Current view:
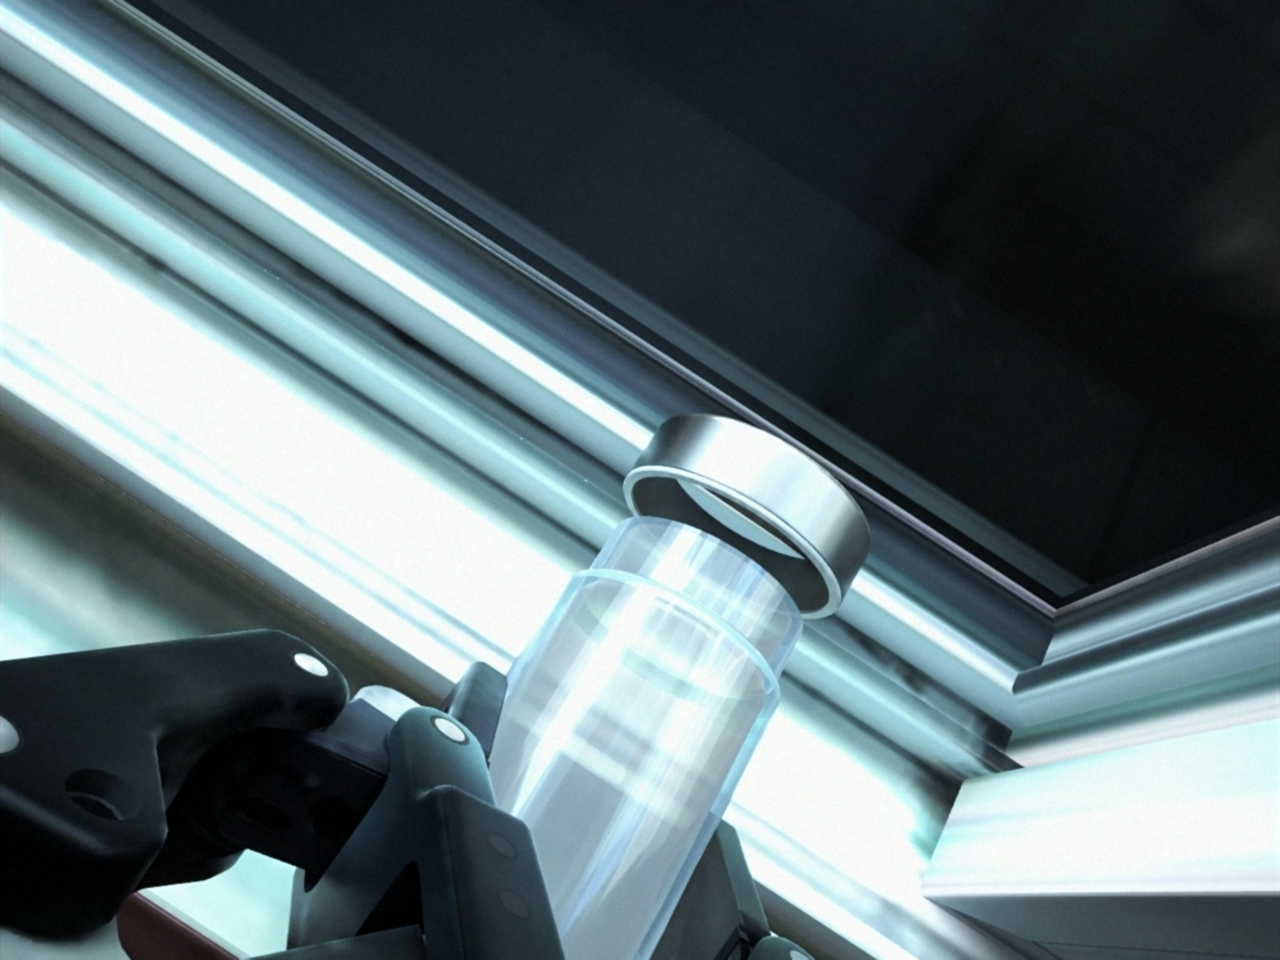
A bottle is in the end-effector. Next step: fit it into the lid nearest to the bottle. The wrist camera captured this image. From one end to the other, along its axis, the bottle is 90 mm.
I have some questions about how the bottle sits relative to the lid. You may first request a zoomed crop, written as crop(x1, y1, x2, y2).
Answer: crop(380, 300, 1040, 960)
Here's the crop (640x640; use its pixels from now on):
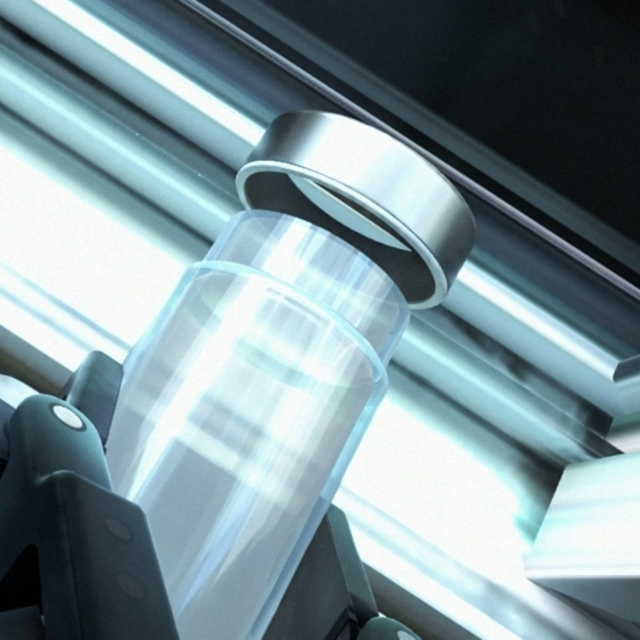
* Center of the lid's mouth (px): (336, 239)
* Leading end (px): (316, 274)
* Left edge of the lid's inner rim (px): (243, 182)
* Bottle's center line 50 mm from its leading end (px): (178, 515)
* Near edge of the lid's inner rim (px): (359, 202)
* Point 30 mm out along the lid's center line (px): (253, 377)
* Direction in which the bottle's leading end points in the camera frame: [0.48, -0.76, 0.44]
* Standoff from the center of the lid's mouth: 6.2 mm
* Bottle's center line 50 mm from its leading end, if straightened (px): (170, 513)
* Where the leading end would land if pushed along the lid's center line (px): (332, 247)

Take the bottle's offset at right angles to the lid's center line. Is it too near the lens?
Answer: No

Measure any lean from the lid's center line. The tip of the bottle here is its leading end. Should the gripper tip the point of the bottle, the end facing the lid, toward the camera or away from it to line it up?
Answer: Toward the camera

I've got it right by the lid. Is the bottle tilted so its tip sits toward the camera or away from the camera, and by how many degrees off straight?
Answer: Tip away from the camera, 5°

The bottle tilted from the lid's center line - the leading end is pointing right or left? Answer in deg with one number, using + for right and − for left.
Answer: -1
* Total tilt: 5°
